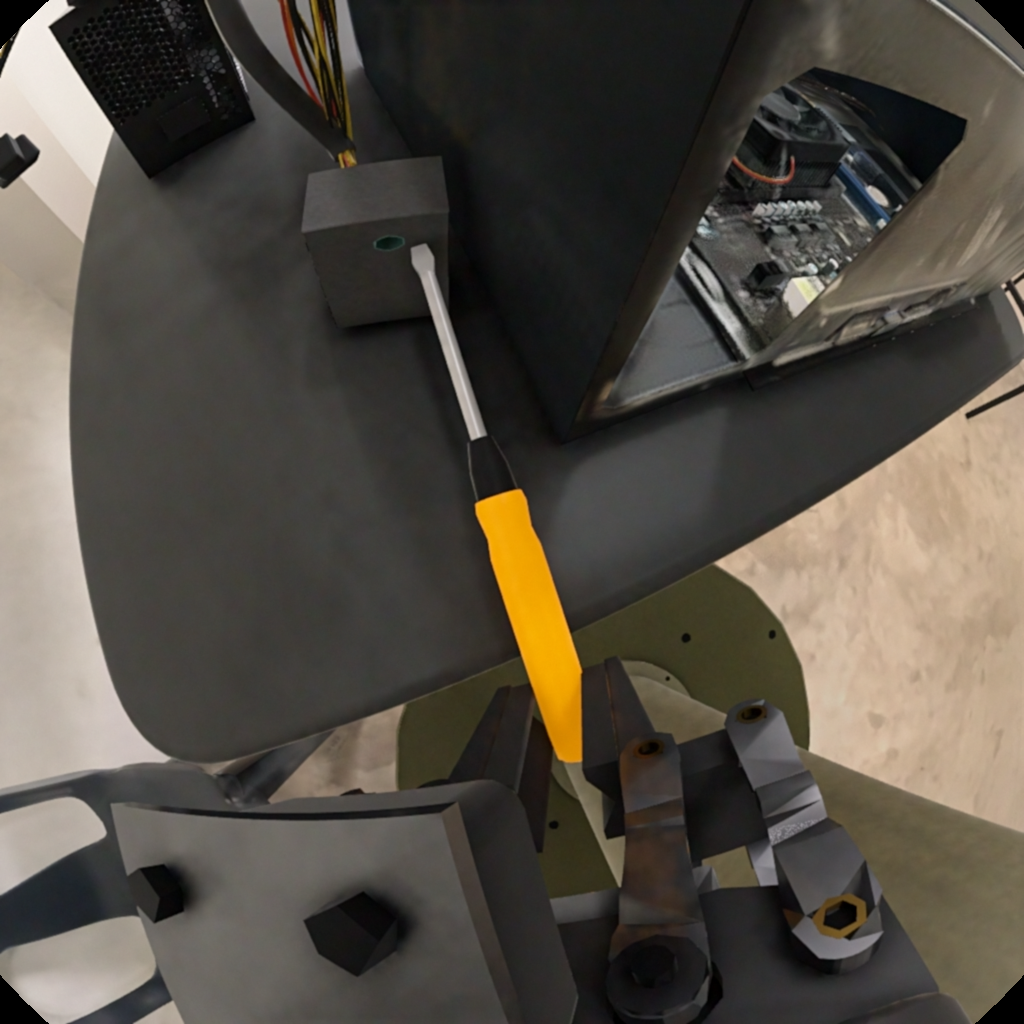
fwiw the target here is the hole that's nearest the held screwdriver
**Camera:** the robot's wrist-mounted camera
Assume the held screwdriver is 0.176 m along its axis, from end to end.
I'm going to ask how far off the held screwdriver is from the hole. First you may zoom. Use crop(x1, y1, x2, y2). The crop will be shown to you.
crop(350, 170, 510, 330)
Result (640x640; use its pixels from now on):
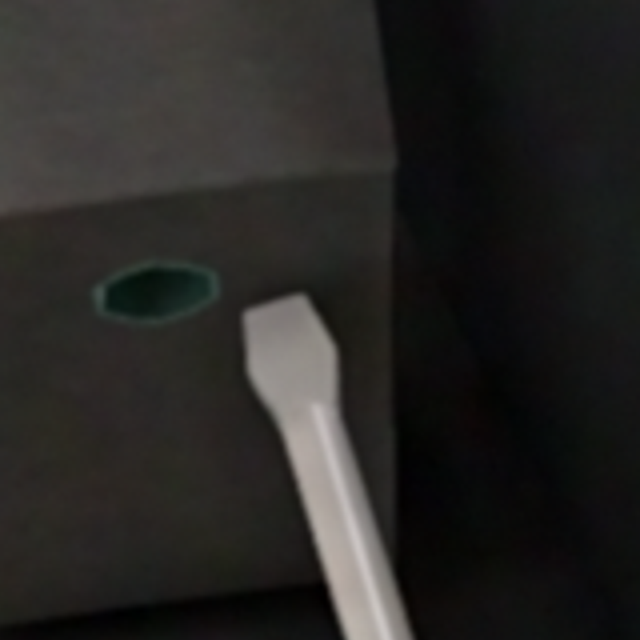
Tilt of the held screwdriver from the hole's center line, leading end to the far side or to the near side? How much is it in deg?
Near side, 5.8 degrees
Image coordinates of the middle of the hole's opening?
(156, 292)
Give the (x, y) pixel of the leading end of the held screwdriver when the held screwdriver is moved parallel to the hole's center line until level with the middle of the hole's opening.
(272, 287)
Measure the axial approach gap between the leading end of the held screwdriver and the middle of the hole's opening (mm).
2.3 mm
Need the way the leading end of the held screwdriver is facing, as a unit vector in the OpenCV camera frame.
[-0.31, -0.95, 0.04]
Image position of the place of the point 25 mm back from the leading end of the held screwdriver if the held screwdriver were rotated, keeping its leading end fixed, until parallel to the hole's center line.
(296, 527)
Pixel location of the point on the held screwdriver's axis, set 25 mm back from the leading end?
(346, 535)
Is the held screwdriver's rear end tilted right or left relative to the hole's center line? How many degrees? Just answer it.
Right, 9.5 degrees
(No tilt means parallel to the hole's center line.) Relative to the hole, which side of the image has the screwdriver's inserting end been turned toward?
Left
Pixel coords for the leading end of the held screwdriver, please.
(274, 305)
